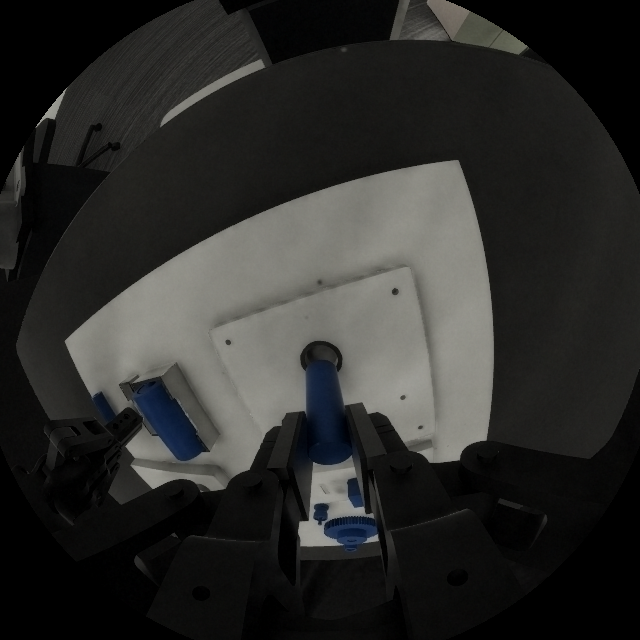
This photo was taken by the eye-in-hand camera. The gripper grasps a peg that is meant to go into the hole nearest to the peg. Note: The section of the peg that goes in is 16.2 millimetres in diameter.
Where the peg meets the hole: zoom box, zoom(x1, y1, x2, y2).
zoom(220, 310, 390, 480)
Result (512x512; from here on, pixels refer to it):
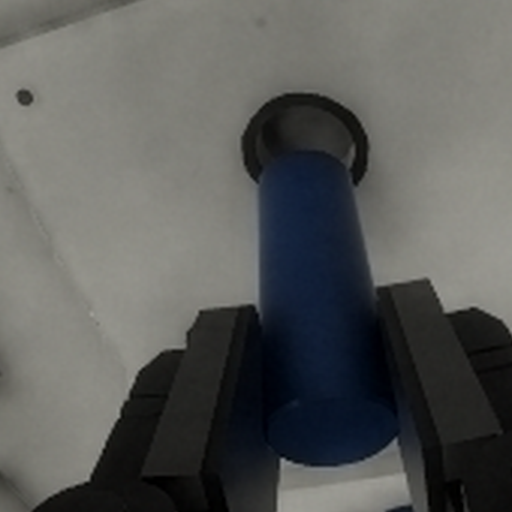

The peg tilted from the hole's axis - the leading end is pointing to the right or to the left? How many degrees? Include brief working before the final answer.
Leading end at (304, 187)
30 mm back along its center line: (319, 317)
If it were straight, that would be at (288, 300)
The difference has a component of 33.9 px to the right
At about 7.5 px/mm, that's 33.9 / 7.5 = 4.5 mm
Its rear end leans asin(4.5 / 30) = 9° that way, so its leading end points to the left
Final answer: 9° left

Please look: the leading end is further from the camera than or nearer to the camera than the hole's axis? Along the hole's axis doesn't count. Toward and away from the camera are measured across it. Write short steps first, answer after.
Leading end at (304, 187), hole at (304, 151)
Gap along the axis ≈ 4.3 mm
Pushed straight in, it lands at (306, 174)
Its miss has a component of 22.9 px further from the camera
Scale that way ≈ 5.05 px/mm
Offset = 22.9 / 5.05 = 4.5 mm
Final answer: Further

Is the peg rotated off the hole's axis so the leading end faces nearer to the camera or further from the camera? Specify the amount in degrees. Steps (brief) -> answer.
If it were straight, the peg would be seen about 31° from end-on
It's seen about 37° from end-on
Its rear end leans 37 - 31 = 6° further from the camera, so its leading end points nearer to the camera
Final answer: 6° nearer
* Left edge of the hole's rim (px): (254, 144)
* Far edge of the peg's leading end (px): (298, 224)
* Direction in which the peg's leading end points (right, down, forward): [-0.06, -0.41, 0.91]
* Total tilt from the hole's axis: 10°
